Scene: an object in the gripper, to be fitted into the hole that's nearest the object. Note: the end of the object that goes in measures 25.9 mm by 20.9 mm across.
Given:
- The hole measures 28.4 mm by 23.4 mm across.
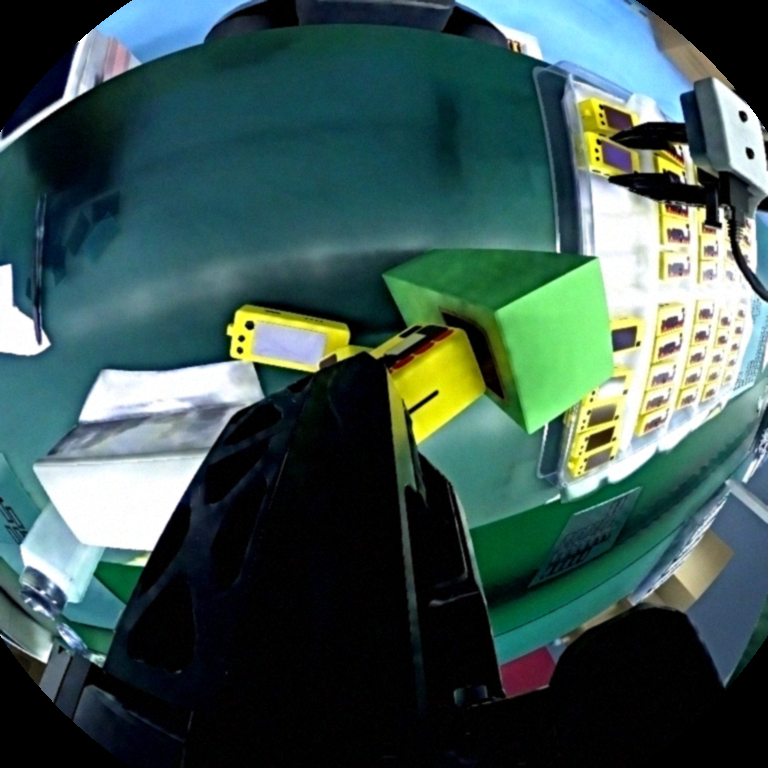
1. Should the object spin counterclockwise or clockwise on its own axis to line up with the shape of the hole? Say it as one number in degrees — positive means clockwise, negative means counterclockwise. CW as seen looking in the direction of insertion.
2

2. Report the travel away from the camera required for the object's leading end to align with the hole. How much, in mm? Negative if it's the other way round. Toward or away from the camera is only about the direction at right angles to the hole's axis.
-0.1

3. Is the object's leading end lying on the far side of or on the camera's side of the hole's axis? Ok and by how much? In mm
0.1 mm to the far side

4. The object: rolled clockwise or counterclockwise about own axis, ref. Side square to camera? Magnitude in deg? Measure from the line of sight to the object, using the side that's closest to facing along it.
27° clockwise

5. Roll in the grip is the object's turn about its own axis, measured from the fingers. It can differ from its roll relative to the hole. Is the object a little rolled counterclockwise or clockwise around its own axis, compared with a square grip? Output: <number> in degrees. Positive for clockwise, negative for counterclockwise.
1

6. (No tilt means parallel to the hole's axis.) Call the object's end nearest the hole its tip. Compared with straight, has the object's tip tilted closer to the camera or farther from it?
Farther from the camera.

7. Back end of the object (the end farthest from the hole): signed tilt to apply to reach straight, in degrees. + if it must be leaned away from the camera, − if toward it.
12°

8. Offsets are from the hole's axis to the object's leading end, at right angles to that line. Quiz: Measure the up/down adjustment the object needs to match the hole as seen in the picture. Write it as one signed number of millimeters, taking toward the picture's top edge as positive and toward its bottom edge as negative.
-2.6 mm

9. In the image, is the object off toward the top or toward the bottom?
Top

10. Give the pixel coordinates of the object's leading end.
[452, 352]

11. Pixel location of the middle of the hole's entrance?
[471, 352]

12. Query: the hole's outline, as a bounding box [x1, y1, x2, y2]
[440, 309, 505, 402]

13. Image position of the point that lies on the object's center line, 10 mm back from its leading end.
[426, 370]

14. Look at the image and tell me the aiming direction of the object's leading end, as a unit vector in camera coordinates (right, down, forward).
[0.81, -0.55, 0.20]

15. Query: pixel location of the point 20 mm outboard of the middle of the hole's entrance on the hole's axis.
[413, 384]

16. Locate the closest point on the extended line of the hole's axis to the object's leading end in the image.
[456, 360]

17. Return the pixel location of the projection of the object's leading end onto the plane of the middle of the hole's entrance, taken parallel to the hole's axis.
[467, 344]

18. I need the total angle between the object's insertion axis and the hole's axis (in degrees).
13
